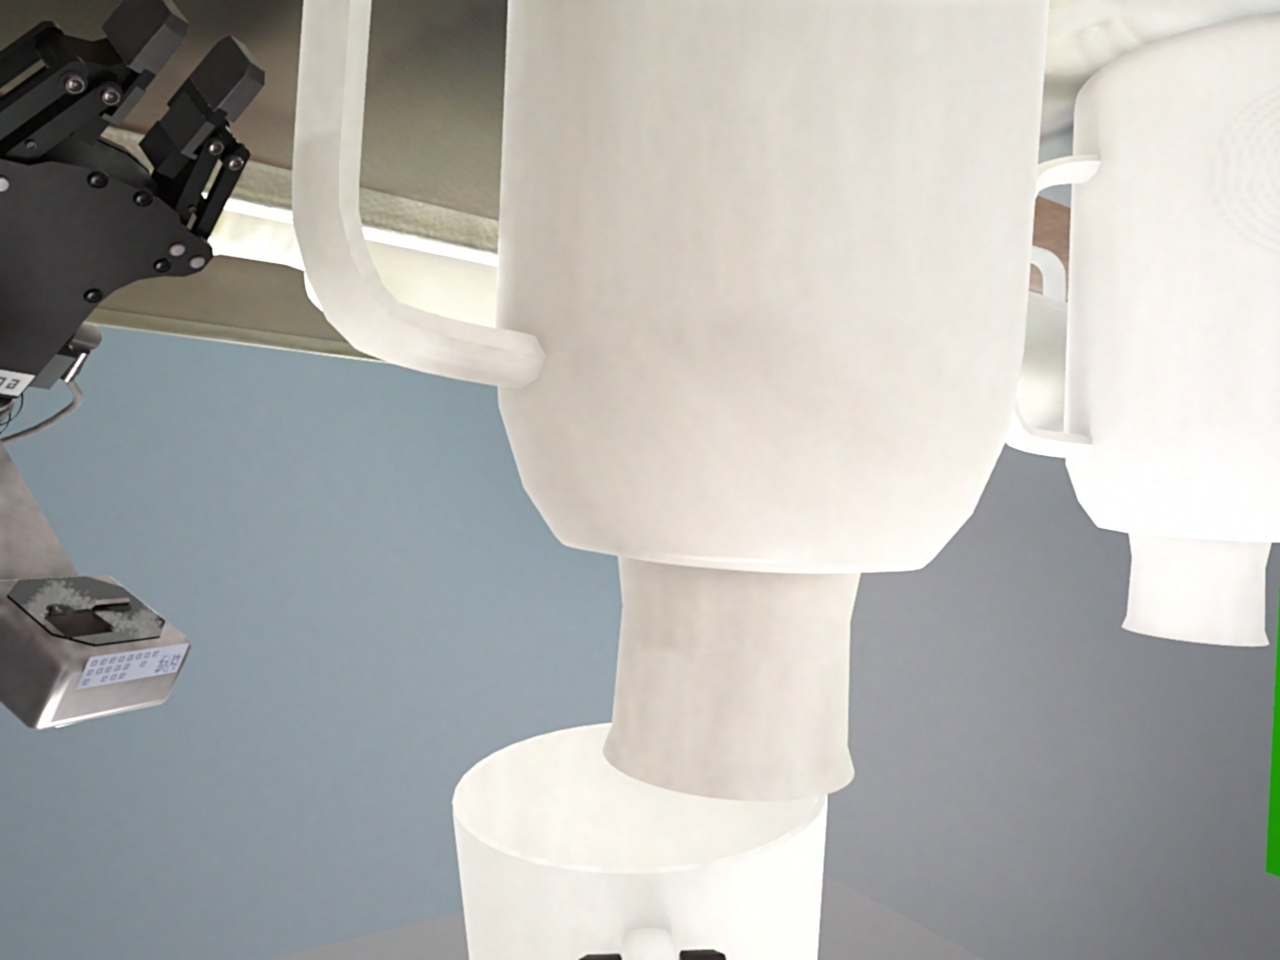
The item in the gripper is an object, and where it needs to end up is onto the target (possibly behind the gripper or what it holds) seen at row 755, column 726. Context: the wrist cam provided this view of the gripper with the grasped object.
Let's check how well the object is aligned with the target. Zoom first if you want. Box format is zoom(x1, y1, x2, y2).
zoom(200, 290, 870, 960)
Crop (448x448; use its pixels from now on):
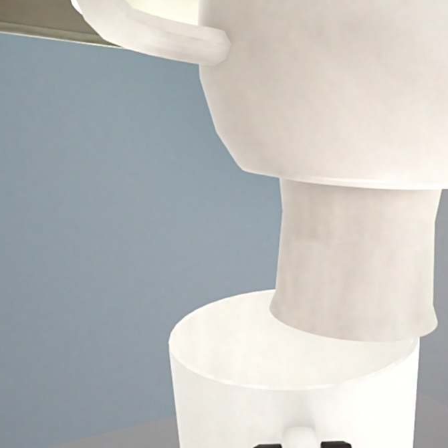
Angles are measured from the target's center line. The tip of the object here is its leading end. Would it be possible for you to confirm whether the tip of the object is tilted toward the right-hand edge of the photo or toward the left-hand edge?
It is tilted toward the left-hand edge.
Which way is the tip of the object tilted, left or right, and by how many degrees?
Left, 4.3 degrees
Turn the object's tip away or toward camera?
away
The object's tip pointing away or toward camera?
toward
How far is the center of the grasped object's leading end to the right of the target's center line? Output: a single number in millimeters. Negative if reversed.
-21.1
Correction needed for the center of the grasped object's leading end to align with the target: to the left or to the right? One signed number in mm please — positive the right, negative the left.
21.1
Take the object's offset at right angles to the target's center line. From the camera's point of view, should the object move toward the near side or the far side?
Toward the far side.
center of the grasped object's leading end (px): (294, 328)
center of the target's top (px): (351, 311)
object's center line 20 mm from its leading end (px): (295, 381)
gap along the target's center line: 7.4 mm
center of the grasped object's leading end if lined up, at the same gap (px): (350, 331)
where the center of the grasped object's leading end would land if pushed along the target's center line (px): (295, 308)
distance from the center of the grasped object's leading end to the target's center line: 21.2 mm
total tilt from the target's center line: 5.6°
